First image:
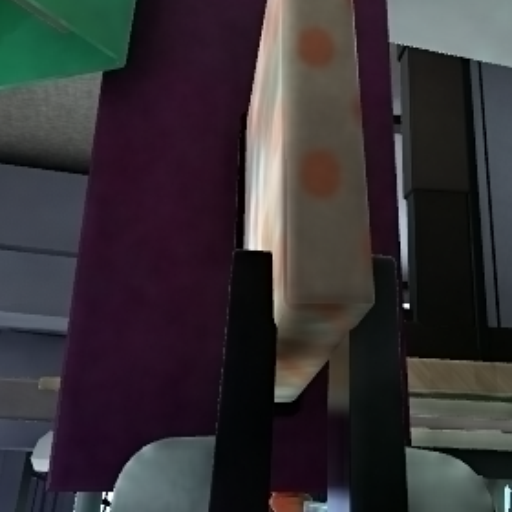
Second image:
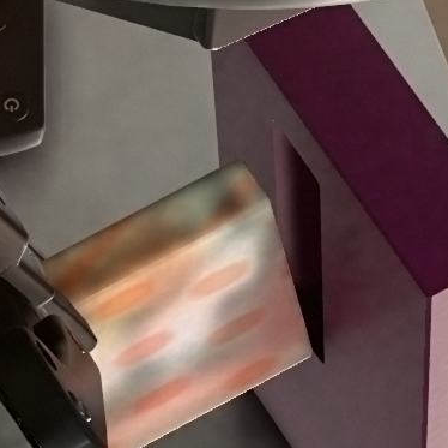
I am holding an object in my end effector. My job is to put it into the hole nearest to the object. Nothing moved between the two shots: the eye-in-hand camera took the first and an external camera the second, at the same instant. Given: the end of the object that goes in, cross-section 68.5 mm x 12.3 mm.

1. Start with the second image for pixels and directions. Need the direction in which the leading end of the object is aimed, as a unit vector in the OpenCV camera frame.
[0.85, -0.49, 0.17]

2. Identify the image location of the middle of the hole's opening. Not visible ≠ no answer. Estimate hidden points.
(299, 247)

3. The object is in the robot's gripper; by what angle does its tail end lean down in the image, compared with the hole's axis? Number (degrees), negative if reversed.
1.5

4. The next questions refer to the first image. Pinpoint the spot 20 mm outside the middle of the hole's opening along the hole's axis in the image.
(272, 232)

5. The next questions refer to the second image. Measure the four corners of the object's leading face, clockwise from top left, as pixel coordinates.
(240, 152), (271, 200), (315, 356), (287, 311)

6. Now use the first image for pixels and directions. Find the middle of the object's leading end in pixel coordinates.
(268, 246)

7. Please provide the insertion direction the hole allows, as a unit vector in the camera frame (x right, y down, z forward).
[-0.07, 0.43, 0.90]

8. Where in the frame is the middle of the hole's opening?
(269, 250)

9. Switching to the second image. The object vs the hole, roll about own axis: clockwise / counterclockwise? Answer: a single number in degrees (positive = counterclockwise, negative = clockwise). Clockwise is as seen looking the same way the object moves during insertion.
0.8

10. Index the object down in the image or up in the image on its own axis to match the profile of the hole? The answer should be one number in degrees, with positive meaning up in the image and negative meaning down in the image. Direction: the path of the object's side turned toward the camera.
-0.8

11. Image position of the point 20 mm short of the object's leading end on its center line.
(190, 309)

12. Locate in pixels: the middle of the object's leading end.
(279, 259)

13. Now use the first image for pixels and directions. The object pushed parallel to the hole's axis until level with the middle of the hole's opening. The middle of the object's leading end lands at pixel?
(268, 250)

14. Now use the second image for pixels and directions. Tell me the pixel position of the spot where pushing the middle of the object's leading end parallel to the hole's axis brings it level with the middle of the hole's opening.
(300, 248)

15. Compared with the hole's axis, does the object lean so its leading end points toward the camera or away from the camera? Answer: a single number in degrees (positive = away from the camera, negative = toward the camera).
-6.6

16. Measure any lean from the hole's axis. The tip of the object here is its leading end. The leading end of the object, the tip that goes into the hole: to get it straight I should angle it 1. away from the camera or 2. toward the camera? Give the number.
1

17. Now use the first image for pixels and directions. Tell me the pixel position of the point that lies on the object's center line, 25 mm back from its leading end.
(277, 208)

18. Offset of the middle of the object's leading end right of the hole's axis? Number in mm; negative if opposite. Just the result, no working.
-0.3
